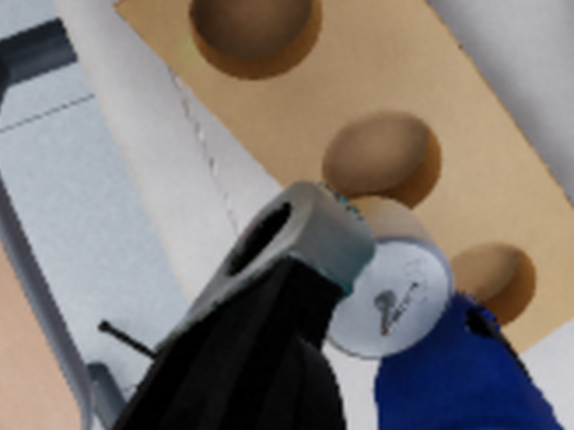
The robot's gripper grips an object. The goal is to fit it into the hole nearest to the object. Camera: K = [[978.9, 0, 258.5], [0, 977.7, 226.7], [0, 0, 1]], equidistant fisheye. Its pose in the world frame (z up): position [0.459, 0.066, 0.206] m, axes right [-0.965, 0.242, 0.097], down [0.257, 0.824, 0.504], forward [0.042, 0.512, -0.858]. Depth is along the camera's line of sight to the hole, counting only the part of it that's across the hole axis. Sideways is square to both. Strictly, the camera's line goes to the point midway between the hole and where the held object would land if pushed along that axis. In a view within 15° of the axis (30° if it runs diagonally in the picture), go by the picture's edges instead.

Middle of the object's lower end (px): [361, 257]
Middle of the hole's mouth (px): [382, 166]
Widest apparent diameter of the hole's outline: 123 px
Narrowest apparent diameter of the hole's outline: 107 px
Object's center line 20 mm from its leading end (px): [395, 317]
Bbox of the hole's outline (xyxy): [322, 110, 442, 219]
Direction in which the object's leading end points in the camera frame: [-0.19, -0.46, 0.87]
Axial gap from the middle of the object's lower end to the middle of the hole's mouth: 33 mm
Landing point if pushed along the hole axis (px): [331, 172]
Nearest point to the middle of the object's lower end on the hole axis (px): [420, 249]

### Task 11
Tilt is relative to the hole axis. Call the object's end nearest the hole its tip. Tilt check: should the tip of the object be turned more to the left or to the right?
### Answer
right

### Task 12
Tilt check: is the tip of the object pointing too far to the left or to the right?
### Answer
left

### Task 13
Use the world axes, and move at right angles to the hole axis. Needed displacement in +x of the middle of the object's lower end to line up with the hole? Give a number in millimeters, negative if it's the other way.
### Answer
-11

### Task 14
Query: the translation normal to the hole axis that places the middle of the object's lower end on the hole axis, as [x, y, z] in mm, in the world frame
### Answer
[-10.6, 1.7, 0.0]

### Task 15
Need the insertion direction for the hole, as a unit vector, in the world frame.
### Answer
[0.00, 0.00, -1.00]

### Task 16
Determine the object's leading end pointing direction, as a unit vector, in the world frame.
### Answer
[0.10, 0.02, -1.00]
